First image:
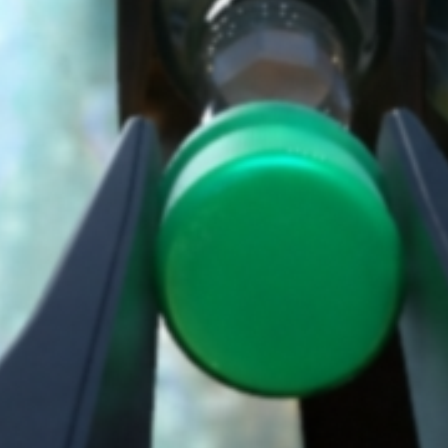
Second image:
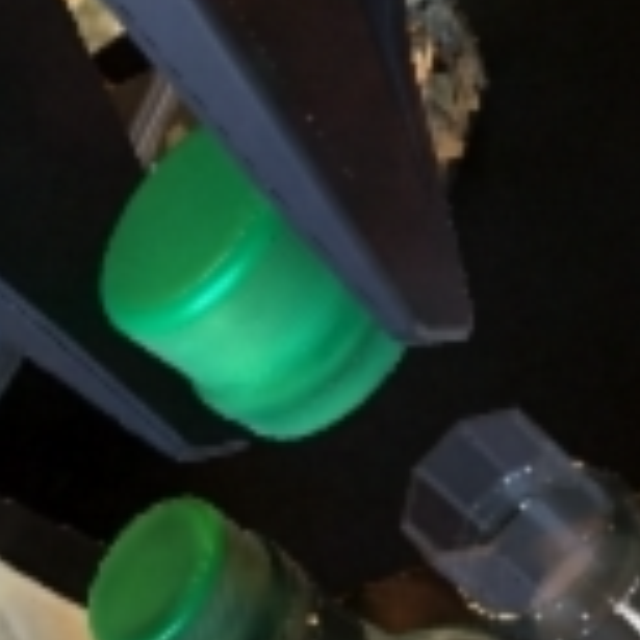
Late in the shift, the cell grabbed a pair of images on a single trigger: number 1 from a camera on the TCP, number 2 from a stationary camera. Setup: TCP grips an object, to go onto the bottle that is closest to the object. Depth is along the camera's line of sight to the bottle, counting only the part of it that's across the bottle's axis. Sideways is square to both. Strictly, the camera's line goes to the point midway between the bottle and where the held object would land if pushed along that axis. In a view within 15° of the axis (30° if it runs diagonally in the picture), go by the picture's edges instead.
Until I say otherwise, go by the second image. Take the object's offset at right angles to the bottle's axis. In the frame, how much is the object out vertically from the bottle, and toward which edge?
2 mm, toward the top edge

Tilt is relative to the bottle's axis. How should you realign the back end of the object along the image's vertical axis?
Tilt it up

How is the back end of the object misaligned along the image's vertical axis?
Tilted down
